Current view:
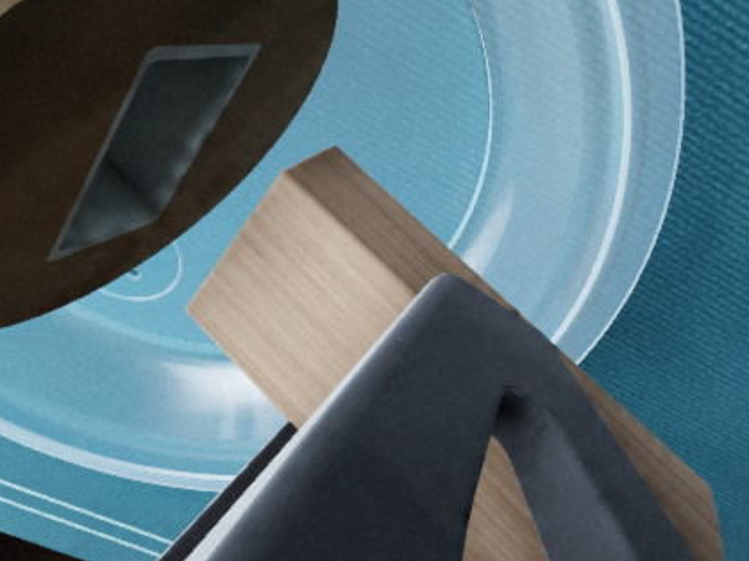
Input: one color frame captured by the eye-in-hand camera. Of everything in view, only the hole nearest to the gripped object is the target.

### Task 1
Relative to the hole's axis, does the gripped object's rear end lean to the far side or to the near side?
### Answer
Far side

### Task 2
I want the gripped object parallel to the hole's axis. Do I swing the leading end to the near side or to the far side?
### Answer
Far side

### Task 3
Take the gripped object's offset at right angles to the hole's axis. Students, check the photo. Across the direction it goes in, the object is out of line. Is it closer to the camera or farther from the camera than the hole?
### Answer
Farther

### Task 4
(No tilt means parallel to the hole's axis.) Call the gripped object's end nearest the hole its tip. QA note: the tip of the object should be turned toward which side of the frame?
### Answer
Right

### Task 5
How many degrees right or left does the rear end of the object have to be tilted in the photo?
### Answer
3° left.

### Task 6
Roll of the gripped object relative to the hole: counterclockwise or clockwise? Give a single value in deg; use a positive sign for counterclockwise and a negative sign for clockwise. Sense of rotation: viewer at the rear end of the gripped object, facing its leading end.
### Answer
1

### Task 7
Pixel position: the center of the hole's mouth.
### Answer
(154, 153)

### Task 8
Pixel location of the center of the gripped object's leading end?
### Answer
(258, 226)

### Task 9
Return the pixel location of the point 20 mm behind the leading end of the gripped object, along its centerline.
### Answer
(368, 335)

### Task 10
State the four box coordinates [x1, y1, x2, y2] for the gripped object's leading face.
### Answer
[181, 141, 335, 310]

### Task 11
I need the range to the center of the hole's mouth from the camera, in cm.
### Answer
7.1 cm

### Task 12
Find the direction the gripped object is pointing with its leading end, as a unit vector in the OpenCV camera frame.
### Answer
[-0.72, -0.67, 0.18]

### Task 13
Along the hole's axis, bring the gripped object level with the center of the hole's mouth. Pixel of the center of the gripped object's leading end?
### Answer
(196, 159)
